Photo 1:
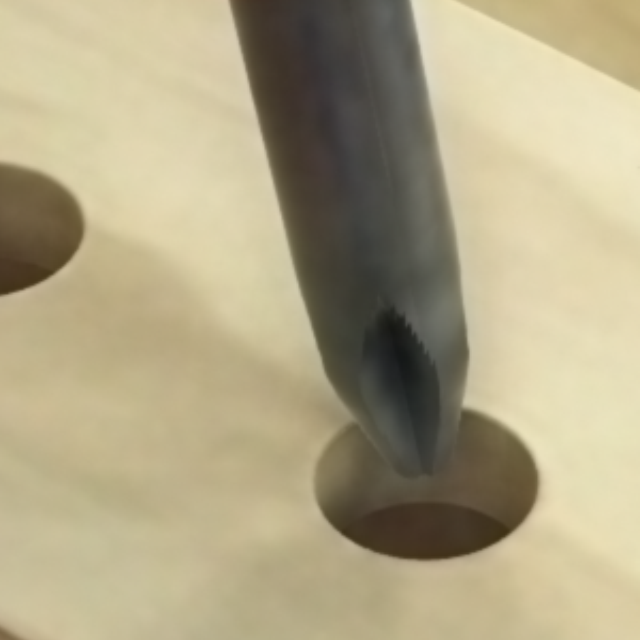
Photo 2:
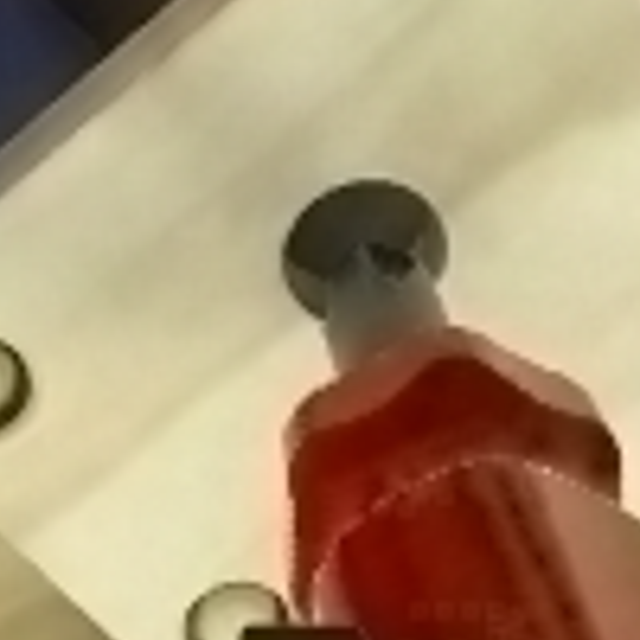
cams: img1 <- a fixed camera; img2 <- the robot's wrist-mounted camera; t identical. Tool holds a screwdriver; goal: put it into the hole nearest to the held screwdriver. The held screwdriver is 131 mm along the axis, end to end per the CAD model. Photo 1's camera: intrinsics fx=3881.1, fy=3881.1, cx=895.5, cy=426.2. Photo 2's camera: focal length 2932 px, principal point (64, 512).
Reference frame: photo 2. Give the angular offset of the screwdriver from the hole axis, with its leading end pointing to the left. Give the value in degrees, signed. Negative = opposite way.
0
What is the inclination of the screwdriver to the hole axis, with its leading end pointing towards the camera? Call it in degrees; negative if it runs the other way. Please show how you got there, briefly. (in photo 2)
If it were straight, the screwdriver would be seen about 28° from end-on
It's seen about 19° from end-on
Its tail end leans 28 - 19 = 9° nearer to the camera, so its leading end points further from the camera
Answer: -9
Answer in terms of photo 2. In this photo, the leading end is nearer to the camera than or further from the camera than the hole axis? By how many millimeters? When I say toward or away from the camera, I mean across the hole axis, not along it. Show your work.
Photo 2: leading end at (364, 263), hole at (365, 255)
Photo 1: leading end at (421, 458), hole at (426, 478)
Let g be the gap along the axis, d the offset away from photo 2's camera, and s the offset to the right in photo 2
s ≈ -0.3 mm
In photo 2 it looks 0.7 mm out along the axis: 0.47 g + 0.88 d = 0.7
In photo 1 it looks 1.3 mm out along the axis: 0.72 g + 0.34 d + 0.6 s = 1.3
Solving: g = 2.2 mm, d = -0.4 mm
Answer: nearer, 0.4 mm
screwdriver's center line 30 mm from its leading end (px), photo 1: (348, 128)
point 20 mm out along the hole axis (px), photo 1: (425, 249)
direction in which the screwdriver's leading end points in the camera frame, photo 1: [0.06, 0.67, 0.74]
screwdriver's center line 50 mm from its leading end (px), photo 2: (435, 473)
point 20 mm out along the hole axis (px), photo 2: (402, 362)
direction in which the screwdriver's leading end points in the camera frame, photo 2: [-0.01, -0.39, 0.92]
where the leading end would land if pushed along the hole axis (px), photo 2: (360, 252)
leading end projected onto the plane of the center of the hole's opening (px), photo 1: (421, 484)
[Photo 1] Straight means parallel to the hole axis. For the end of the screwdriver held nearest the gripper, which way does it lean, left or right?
left
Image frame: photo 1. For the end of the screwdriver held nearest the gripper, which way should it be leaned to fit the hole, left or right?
right
